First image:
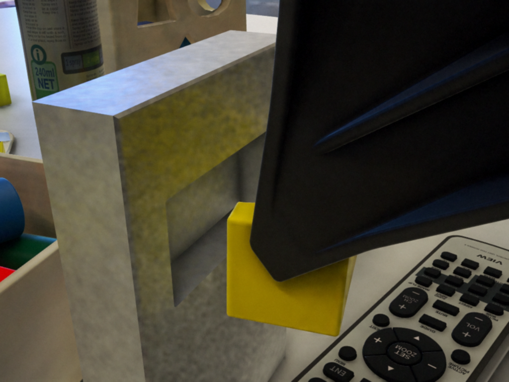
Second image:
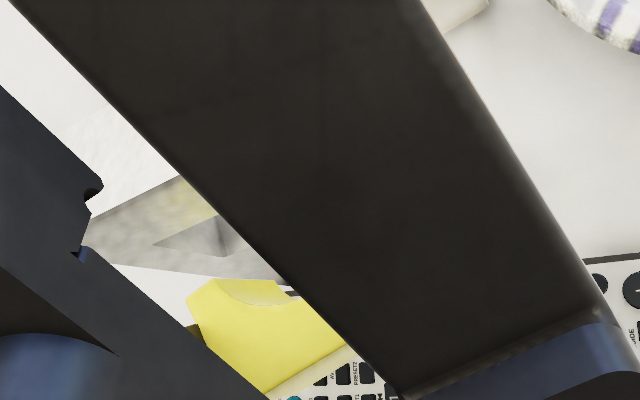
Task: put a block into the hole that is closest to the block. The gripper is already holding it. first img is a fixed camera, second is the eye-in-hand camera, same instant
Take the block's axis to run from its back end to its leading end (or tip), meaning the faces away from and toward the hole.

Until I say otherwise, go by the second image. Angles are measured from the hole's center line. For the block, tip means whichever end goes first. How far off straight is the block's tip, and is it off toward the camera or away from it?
2°, away from the camera
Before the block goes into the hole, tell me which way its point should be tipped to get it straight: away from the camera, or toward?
Toward
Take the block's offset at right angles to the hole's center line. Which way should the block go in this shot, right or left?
It should go left.
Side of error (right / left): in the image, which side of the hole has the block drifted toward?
Right
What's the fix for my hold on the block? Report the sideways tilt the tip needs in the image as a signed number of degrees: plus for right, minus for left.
11°
